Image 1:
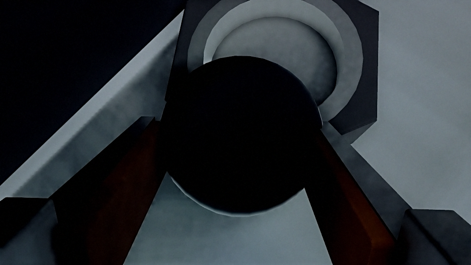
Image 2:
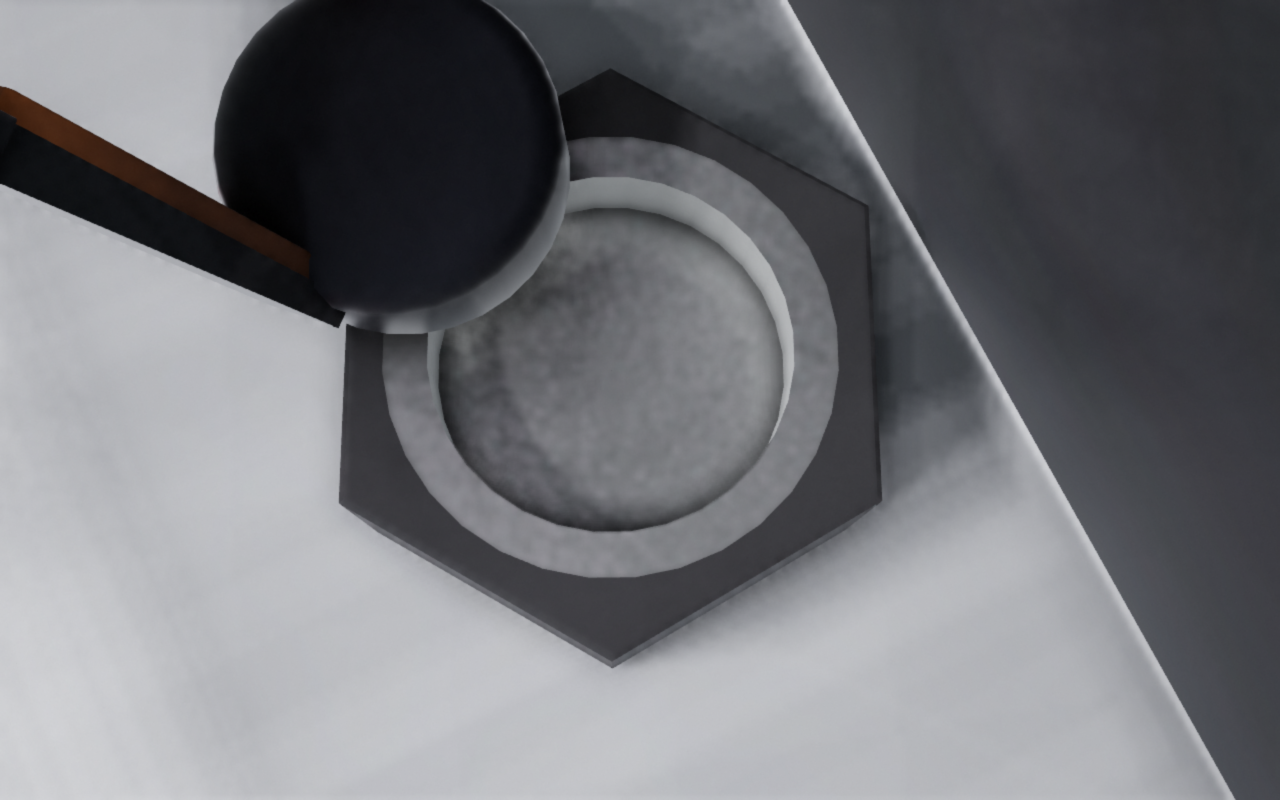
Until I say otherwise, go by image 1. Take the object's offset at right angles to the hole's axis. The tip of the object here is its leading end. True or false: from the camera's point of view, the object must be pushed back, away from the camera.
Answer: True
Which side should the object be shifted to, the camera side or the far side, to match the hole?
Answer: The far side, 33.3 mm.
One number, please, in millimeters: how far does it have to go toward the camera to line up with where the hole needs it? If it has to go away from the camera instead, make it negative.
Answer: -33.3 mm
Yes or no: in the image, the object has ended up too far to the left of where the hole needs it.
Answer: Yes
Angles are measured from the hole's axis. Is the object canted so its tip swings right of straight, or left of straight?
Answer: Left
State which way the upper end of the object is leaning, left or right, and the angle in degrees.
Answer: Right, 6 degrees
